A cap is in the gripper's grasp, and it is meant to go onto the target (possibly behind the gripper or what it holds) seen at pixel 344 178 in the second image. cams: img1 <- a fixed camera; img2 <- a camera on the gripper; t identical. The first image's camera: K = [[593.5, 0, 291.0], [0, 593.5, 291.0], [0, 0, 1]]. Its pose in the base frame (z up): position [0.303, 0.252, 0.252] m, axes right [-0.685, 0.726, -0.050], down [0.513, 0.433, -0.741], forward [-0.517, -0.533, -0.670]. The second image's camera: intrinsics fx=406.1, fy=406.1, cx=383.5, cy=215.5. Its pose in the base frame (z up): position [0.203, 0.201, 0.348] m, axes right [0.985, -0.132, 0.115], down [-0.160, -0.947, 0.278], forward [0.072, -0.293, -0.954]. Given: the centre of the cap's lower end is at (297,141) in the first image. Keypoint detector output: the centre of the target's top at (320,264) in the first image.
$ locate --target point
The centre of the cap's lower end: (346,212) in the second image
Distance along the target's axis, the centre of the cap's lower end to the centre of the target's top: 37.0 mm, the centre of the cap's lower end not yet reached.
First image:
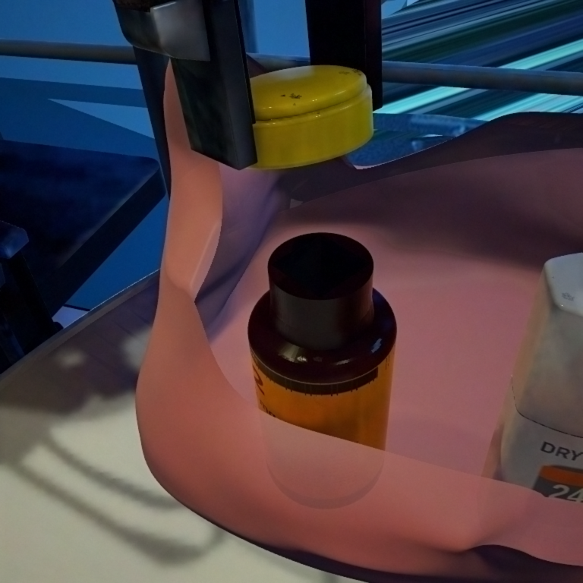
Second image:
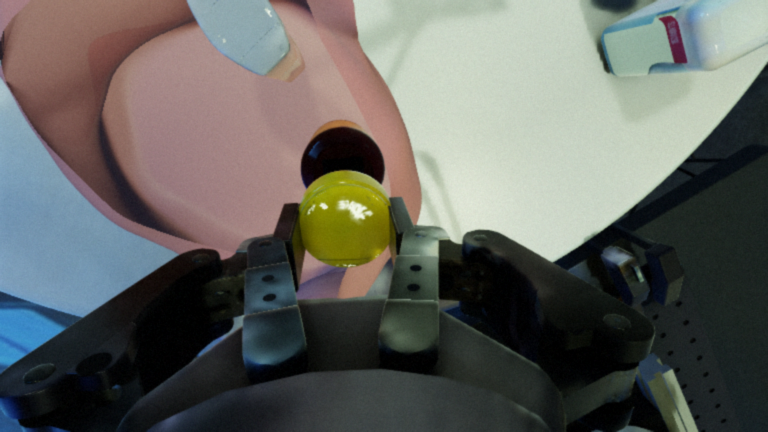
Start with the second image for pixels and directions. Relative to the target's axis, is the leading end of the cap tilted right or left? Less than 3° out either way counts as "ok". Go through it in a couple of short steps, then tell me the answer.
Leading end at (346,212)
10 mm back along its center line: (346,224)
If it were straight, that would be at (346,219)
The difference has a component of 0.8 px left
At about 2.41 px/mm, that's 0.8 / 2.41 = 0.3 mm
Its back end leans asin(0.3 / 10) = 2° that way, so its leading end points right
Answer: ok

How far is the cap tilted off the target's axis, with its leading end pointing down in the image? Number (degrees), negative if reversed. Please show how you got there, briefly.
Leading end at (346,212)
10 mm back along its center line: (346,224)
If it were straight, that would be at (346,219)
The difference has a component of 5.2 px down in the image
At about 2.29 px/mm, that's 5.2 / 2.29 = 2.3 mm
Its back end leans asin(2.3 / 10) = 13° that way, so its leading end points up in the image
Answer: -13

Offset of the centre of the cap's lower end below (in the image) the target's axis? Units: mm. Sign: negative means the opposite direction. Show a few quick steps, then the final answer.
Leading end at (346,212), target at (344,178)
Gap along the axis ≈ 37.0 mm
Pushed straight on, it lands at (344,193)
Its miss has a component of 15.5 px down in the image
Scale that way ≈ 1.87 px/mm
Offset = 15.5 / 1.87 = 8.3 mm
Answer: 8.3
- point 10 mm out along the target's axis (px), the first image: (319,237)
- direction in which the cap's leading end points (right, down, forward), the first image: [0.16, 0.85, 0.50]
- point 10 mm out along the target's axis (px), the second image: (344,181)
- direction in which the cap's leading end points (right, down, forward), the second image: [-0.08, -0.49, 0.87]
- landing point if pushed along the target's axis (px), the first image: (303,251)
